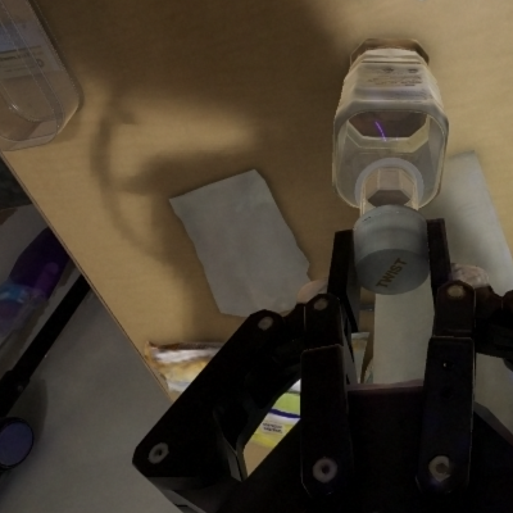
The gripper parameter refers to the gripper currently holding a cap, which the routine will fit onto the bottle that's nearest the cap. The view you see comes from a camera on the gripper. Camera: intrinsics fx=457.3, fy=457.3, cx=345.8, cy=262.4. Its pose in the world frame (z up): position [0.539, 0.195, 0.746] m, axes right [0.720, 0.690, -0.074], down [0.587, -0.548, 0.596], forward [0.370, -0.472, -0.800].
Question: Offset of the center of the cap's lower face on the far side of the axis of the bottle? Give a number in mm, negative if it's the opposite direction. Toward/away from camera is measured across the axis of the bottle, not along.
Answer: 2.4

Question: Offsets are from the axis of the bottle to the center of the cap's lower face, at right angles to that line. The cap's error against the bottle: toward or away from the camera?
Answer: Away

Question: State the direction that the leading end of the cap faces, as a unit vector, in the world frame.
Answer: [-0.19, 0.14, -0.97]

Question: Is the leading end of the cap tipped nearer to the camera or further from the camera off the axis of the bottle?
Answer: Nearer

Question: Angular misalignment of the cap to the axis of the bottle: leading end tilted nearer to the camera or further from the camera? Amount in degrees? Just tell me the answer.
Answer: Nearer, 14 degrees

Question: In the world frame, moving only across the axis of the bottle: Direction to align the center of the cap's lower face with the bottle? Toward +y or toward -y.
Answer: +y

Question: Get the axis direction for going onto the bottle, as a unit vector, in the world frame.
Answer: [0.00, 0.00, -1.00]

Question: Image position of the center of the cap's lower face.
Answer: (390, 232)

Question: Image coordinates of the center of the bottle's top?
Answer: (388, 213)

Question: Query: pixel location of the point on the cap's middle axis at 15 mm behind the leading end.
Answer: (391, 260)

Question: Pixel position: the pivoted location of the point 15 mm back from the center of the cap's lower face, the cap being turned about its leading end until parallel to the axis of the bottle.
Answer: (390, 253)

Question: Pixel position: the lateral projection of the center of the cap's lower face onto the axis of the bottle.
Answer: (388, 227)

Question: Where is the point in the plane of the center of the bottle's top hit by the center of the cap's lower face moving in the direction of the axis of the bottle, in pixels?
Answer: (390, 218)
